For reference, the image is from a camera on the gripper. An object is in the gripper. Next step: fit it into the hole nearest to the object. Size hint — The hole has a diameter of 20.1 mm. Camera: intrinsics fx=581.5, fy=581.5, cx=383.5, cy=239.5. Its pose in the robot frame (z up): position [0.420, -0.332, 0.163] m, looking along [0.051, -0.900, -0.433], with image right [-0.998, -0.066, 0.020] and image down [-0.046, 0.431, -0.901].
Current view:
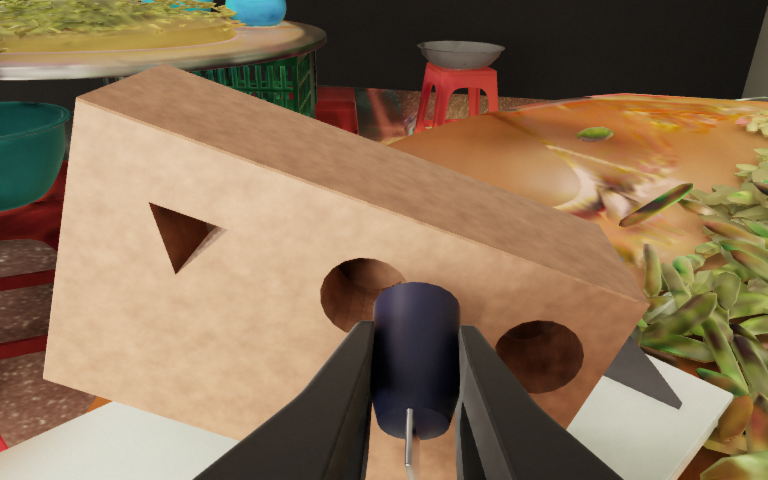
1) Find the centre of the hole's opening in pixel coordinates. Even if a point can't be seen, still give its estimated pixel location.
(365, 298)
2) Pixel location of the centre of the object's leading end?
(416, 310)
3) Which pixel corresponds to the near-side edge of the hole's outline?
(369, 257)
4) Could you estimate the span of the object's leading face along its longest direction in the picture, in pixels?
87
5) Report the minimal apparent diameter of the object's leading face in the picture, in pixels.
53
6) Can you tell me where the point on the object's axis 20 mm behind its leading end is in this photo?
(414, 395)
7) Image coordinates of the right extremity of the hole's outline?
(412, 304)
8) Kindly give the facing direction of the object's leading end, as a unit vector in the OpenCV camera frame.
[0.06, -0.72, 0.70]
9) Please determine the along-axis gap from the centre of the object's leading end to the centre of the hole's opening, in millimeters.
3.8
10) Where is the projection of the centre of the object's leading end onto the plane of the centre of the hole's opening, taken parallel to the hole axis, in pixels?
(417, 300)
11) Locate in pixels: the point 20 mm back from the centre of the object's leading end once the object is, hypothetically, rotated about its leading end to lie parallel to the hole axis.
(414, 369)
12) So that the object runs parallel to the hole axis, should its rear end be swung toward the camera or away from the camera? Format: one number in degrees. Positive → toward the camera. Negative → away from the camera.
20
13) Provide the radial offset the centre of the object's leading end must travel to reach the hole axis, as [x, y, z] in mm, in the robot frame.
[11.2, 0.0, -0.3]
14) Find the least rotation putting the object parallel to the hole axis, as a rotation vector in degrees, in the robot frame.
[20, 0, -1]
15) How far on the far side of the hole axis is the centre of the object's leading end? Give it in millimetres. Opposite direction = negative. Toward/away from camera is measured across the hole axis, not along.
-1.1
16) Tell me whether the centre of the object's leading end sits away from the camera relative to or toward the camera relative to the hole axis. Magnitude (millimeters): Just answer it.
1.1 mm toward
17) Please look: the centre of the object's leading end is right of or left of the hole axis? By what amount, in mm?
11.1 mm right
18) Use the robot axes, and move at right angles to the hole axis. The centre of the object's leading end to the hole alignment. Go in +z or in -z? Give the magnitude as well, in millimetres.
0.3 mm -z
